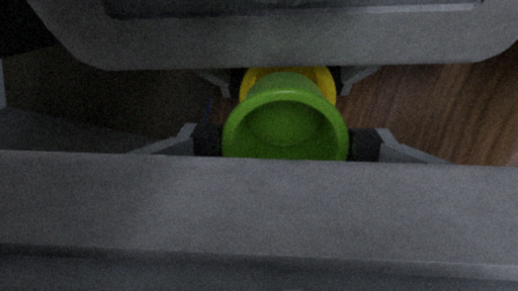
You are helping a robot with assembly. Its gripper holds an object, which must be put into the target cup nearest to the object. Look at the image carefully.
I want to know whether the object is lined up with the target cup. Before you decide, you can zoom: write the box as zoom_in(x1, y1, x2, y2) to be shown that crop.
zoom_in(200, 20, 390, 210)
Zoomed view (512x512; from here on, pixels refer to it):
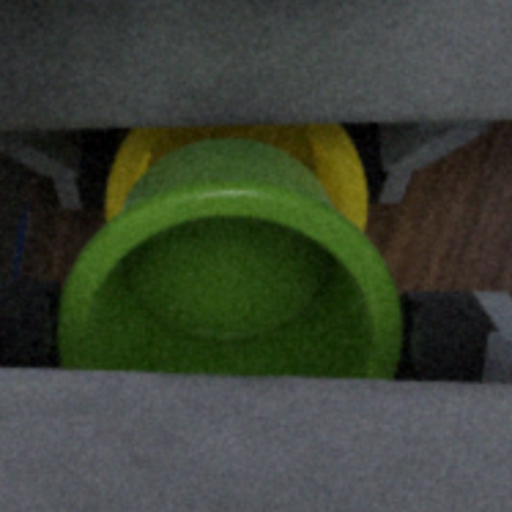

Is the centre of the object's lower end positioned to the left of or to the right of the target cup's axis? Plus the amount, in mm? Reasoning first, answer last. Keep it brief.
Leading end at x=226, y=243, target cup at x=235, y=214
Gap along the axis ≈ 29.4 mm
Pushed straight in, it lands at x=224, y=198
Its miss has a component of 10.4 px left
Scale that way ≈ 4.82 px/mm
Offset = 10.4 / 4.82 = 2.2 mm
Final answer: Left, 2.2 mm

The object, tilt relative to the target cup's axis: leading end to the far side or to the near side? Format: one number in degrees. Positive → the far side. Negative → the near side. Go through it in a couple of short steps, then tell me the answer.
If it were straight, the object would be seen about 18° from end-on
It's seen about 24° from end-on
Its back end leans 24 - 18 = 6° to the far side, so its leading end points to the near side
Final answer: -6

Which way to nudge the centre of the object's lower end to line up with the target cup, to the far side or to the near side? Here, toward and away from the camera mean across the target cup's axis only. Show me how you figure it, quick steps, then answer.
Leading end at x=226, y=243, target cup at x=235, y=214
Gap along the axis ≈ 29.4 mm
Pushed straight in, it lands at x=224, y=198
Its miss has a component of 16.4 px to the near side
Scale that way ≈ 4.63 px/mm
Offset = 16.4 / 4.63 = 3.5 mm
Final answer: Far side

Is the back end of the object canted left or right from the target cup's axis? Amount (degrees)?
Left, 1°
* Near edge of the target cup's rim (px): x=228, y=107
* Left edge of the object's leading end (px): x=117, y=250
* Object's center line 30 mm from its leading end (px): x=227, y=324
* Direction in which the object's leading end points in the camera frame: [0.06, -0.50, 0.86]
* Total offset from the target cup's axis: 4.1 mm
